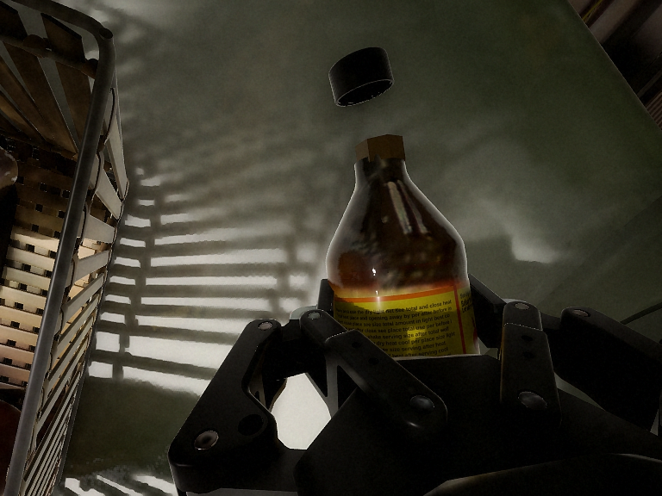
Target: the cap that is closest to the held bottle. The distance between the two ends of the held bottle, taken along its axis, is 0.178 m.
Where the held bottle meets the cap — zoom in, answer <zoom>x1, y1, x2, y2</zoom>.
<zoom>180, 30, 490, 340</zoom>
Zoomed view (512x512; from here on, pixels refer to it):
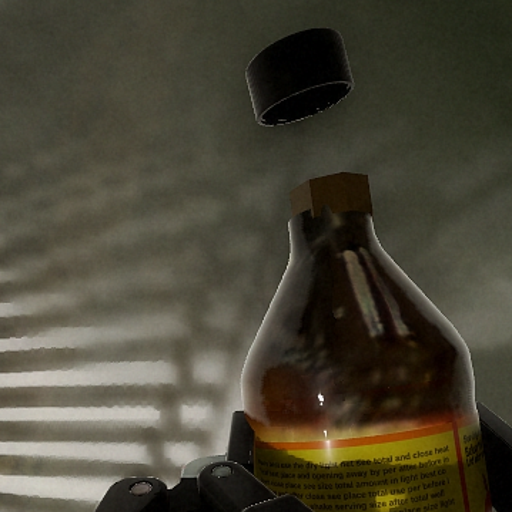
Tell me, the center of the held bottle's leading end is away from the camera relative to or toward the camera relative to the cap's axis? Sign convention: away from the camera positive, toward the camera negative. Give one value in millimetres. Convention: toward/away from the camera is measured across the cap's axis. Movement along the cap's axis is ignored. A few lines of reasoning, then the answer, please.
Leading end at (328, 188), cap at (304, 104)
Gap along the axis ≈ 25.9 mm
Pushed straight in, it lands at (307, 104)
Its miss has a component of 0.4 px away from the camera
Scale that way ≈ 0.94 px/mm
Offset = 0.4 / 0.94 = 0.4 mm
Answer: +0.4
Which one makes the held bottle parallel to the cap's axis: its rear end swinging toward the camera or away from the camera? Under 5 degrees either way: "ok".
away
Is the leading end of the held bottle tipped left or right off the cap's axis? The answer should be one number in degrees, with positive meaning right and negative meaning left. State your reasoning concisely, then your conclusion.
Leading end at (328, 188)
50 mm back along its center line: (351, 344)
If it were straight, that would be at (367, 338)
The difference has a component of 16.7 px left
At about 3.19 px/mm, that's 16.7 / 3.19 = 5.2 mm
Its rear end leans asin(5.2 / 50) = 6° that way, so its leading end points right
Answer: +6
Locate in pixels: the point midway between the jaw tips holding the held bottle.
(351, 423)
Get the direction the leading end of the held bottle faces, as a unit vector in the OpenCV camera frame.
[-0.14, -0.99, 0.03]
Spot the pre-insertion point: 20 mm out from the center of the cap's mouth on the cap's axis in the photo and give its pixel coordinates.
(321, 169)
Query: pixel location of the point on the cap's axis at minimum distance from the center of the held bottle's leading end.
(326, 188)
